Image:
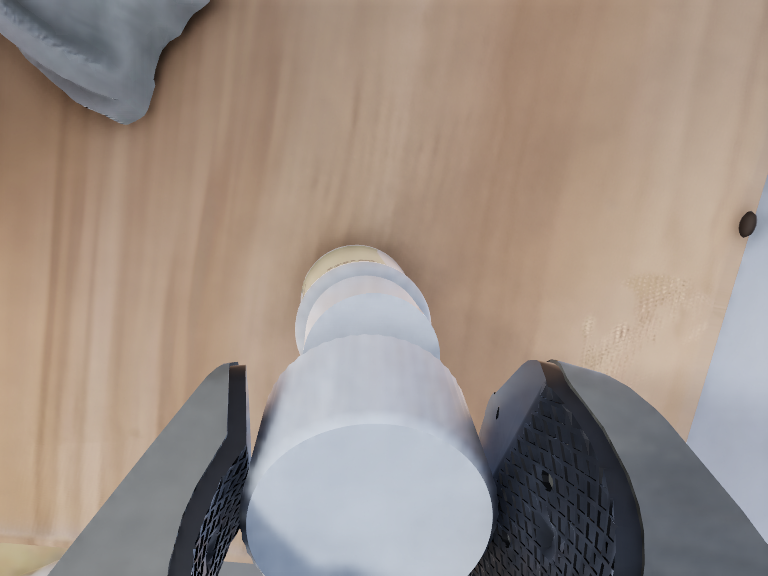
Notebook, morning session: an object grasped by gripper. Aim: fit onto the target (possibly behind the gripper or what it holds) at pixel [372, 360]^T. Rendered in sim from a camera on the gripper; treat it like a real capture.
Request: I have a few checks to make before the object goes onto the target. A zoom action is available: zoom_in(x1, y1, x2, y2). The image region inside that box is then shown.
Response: zoom_in(200, 236, 540, 576)
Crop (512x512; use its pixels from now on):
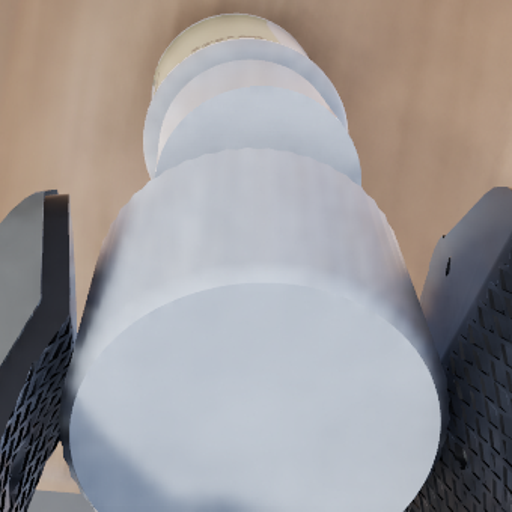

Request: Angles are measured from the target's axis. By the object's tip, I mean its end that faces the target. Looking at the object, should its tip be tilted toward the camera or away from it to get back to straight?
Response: away

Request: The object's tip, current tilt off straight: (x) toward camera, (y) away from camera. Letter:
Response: x

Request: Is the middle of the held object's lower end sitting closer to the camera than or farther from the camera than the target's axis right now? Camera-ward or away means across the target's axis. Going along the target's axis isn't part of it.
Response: Farther

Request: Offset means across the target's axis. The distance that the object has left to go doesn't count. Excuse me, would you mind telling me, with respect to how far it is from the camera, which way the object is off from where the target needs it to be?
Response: Too far from the camera

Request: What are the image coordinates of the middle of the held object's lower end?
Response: [250, 286]

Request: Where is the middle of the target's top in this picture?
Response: [259, 187]

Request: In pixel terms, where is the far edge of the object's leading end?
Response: [278, 405]

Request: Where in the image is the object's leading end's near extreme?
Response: [217, 150]

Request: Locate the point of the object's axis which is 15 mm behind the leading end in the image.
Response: [254, 372]

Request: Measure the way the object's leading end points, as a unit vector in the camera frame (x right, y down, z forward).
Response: [-0.06, -0.35, 0.94]

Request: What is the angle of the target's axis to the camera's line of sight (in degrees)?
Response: 20

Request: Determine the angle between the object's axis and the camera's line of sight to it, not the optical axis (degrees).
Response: 35

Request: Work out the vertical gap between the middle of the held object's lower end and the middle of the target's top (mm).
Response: 29

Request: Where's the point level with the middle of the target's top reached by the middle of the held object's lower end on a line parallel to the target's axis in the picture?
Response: [236, 202]

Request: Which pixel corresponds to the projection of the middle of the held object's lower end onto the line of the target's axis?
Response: [280, 267]

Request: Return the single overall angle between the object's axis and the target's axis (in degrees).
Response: 9
